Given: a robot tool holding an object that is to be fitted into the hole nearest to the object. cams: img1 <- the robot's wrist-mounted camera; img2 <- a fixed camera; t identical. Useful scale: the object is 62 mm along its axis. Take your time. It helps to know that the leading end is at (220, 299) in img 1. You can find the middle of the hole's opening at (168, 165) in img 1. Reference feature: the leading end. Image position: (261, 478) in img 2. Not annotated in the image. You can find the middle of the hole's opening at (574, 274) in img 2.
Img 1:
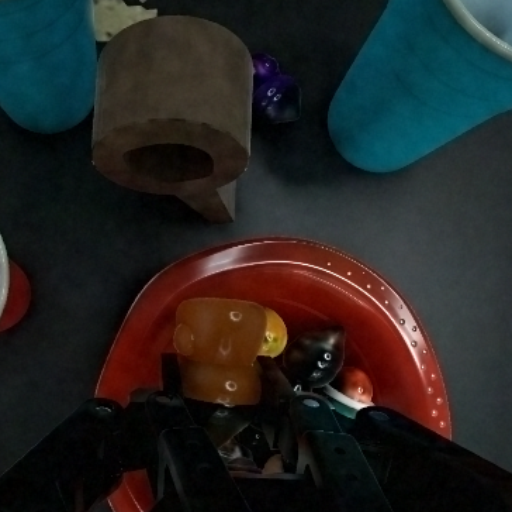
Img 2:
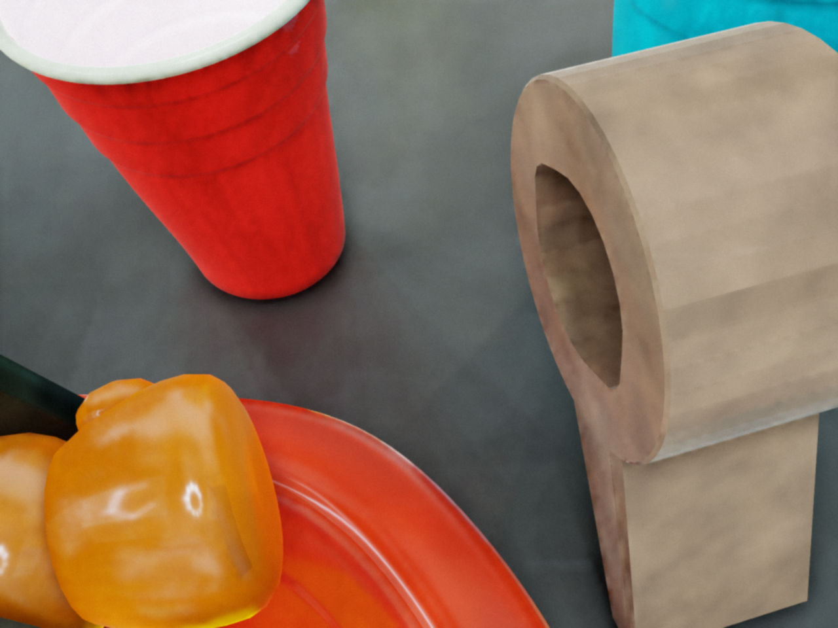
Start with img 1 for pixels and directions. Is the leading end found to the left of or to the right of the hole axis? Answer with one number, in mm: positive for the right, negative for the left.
+24.5
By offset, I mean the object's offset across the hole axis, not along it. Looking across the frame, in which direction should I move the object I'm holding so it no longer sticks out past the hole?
To the left.
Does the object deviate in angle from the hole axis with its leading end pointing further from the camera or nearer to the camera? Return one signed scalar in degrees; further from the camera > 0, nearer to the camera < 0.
-2
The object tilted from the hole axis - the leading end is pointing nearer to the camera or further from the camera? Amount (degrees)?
nearer, 2 degrees
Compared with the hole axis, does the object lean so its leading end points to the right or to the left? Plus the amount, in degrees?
right, 1 degree
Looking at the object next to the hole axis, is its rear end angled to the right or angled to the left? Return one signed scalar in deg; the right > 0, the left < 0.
-1
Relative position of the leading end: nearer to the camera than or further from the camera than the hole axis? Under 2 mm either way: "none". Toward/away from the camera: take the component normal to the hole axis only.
none
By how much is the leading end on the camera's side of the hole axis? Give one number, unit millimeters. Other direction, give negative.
+1.1
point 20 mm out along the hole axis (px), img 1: (166, 209)
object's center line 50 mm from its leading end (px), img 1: (213, 421)
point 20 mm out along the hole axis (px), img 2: (463, 303)
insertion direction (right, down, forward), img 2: [0.96, -0.26, 0.11]
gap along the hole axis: 58.0 mm
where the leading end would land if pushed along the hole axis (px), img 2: (637, 372)
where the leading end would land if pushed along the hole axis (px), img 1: (226, 163)
